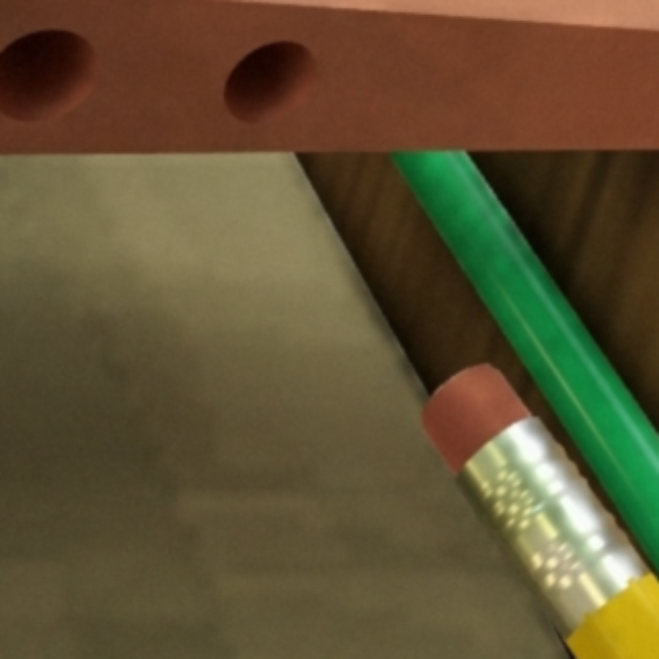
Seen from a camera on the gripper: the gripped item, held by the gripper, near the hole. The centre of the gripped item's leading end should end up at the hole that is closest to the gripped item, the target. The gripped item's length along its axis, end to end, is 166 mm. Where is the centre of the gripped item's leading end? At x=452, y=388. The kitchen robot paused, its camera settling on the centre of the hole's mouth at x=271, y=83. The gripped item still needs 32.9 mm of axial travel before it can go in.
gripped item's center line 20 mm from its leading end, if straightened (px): x=591, y=629
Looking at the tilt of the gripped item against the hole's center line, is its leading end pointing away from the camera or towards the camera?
towards
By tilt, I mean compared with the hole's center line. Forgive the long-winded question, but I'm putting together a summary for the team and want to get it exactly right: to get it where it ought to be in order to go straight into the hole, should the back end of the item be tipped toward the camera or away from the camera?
Toward
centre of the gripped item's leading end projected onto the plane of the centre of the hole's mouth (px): x=274, y=80
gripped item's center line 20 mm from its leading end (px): x=622, y=625
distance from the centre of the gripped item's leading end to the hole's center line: 0.4 mm
